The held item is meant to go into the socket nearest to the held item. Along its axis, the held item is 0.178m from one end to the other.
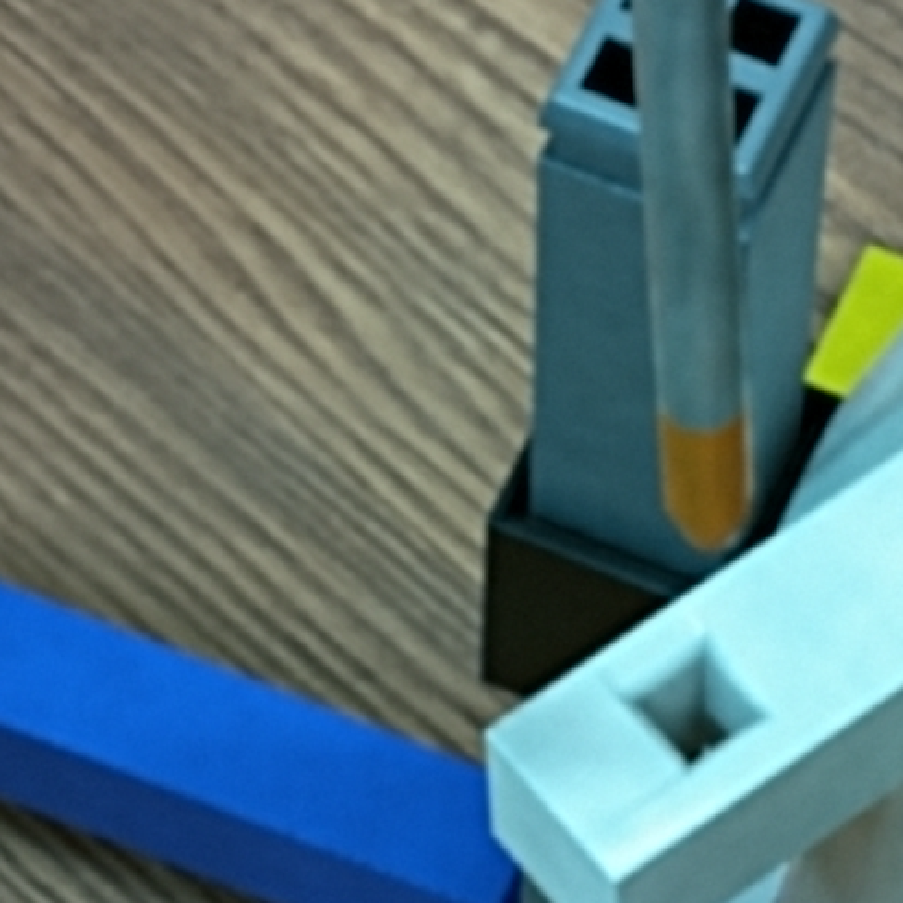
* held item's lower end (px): x=710, y=536
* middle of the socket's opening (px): x=696, y=704
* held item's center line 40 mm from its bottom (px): x=685, y=111
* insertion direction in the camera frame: [0.00, 0.45, 0.89]
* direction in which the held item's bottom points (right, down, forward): [0.04, 0.56, 0.83]
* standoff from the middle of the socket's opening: 28.0 mm
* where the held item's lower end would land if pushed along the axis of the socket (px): x=709, y=747
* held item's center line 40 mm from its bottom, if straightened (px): x=712, y=184

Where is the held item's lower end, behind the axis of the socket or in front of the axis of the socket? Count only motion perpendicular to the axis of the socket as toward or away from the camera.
in front

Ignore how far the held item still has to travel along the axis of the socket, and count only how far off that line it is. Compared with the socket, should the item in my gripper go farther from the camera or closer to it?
It should go farther from the camera.

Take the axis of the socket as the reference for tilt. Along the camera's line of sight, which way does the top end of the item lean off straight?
Away from the camera

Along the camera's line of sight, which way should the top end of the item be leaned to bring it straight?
Toward the camera

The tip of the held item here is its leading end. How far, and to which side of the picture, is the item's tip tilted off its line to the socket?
2° to the right

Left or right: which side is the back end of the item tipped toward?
Left
